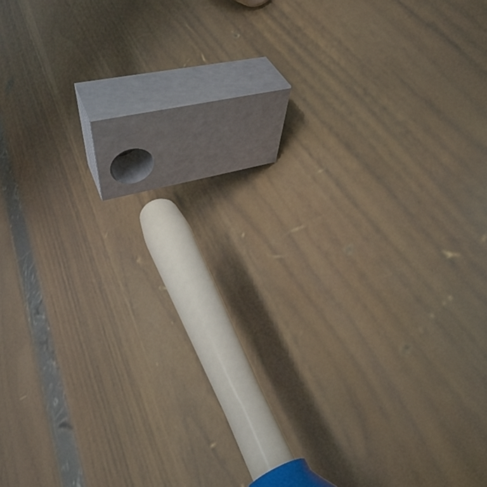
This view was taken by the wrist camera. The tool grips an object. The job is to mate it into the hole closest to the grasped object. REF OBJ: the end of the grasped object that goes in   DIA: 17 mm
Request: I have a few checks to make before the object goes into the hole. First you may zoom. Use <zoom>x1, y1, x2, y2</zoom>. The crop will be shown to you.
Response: <zoom>50, 90, 330, 370</zoom>
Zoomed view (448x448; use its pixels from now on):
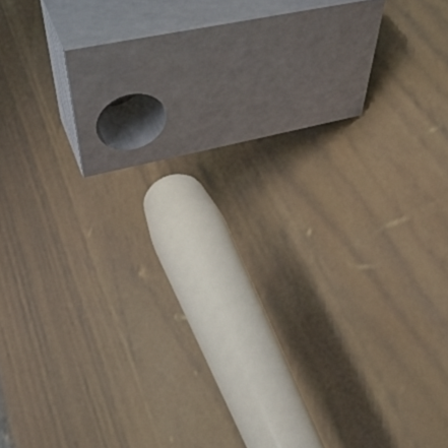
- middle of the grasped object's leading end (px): (170, 190)
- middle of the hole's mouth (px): (131, 122)
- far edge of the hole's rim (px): (142, 146)
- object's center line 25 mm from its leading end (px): (204, 268)
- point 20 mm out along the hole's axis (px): (156, 175)
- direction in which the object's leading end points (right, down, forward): [-0.40, -0.72, 0.57]
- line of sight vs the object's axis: 47 degrees
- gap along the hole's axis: 26.0 mm
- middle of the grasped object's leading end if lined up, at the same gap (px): (163, 192)
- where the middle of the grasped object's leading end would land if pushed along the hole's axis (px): (137, 121)
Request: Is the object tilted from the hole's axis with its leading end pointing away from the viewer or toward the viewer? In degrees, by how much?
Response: 1 degree away
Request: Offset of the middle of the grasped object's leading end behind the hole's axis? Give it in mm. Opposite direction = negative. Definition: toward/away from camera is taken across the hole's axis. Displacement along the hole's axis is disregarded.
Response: 0.4
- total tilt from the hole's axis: 1 degree
